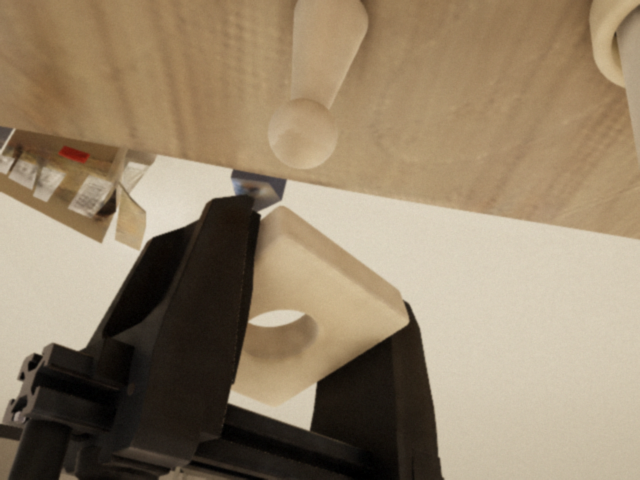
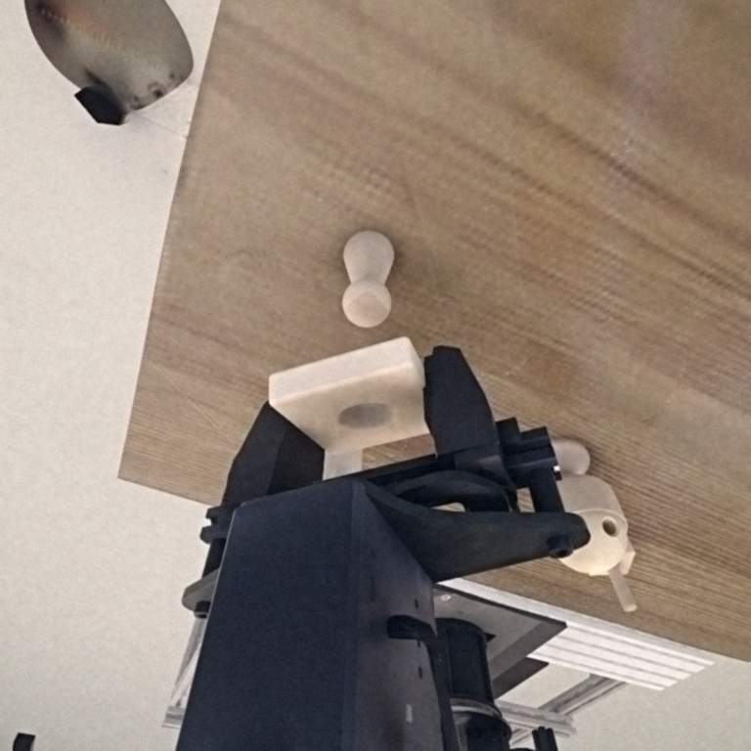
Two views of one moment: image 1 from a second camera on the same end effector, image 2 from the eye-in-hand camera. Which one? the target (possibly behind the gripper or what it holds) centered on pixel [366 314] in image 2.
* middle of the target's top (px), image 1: (296, 160)
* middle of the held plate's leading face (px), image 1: (275, 302)
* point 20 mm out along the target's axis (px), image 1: (282, 219)
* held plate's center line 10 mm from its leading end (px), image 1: (279, 336)
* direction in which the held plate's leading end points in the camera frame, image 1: [-0.16, -0.69, 0.71]
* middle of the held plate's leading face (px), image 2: (363, 389)
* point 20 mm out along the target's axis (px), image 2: (365, 341)
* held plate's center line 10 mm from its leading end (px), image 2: (365, 417)
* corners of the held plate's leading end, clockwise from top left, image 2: (266, 373), (407, 332), (443, 402), (330, 431)
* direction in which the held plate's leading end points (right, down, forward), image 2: [-0.11, -0.85, 0.52]
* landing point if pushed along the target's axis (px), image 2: (365, 322)
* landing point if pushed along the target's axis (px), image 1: (308, 159)

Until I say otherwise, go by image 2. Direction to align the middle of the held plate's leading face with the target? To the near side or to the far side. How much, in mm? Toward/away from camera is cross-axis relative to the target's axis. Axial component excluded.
3.4 mm to the near side

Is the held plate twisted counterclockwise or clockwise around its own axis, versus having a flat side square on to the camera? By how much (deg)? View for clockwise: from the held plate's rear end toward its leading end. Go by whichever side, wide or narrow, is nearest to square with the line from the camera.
18° counterclockwise

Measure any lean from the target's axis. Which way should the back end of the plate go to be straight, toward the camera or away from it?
Toward the camera, by 22°.

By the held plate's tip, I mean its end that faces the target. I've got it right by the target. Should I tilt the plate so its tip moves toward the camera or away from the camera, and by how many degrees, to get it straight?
Tip away from the camera, 22°

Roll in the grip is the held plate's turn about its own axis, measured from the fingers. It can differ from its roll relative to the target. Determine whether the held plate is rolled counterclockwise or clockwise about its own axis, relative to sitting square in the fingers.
clockwise
